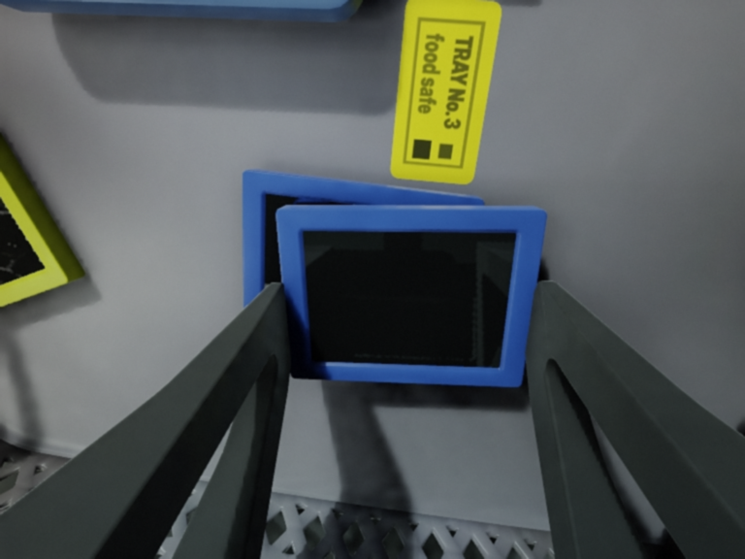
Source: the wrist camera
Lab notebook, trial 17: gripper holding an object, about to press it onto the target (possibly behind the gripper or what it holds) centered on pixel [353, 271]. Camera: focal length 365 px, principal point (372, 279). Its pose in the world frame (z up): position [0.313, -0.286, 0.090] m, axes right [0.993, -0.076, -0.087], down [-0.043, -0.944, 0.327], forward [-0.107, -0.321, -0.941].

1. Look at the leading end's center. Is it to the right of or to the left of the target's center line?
Right

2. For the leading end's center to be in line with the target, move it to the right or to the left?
Left

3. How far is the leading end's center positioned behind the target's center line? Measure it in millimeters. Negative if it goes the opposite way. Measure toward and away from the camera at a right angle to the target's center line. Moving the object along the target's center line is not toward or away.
1.8

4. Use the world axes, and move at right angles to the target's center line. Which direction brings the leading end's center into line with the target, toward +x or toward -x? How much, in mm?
-x, 12.1 mm

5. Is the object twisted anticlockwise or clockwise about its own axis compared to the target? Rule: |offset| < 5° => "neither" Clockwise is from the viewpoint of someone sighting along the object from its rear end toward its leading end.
Anticlockwise

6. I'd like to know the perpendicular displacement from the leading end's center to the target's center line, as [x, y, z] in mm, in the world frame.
[-12.1, 5.1, 0.0]

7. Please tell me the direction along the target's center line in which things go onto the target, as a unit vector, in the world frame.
[0.00, 0.00, -1.00]

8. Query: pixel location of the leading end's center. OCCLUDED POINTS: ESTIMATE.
(405, 293)

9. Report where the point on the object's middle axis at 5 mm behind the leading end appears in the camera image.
(405, 302)

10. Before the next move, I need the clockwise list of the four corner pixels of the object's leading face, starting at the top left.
(282, 204), (538, 205), (514, 373), (296, 366)

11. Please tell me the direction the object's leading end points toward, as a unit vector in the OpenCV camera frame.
[0.07, -0.33, 0.94]

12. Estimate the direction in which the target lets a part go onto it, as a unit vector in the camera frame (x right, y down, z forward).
[0.09, -0.33, 0.94]

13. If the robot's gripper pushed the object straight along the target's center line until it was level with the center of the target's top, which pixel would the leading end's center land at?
(405, 290)
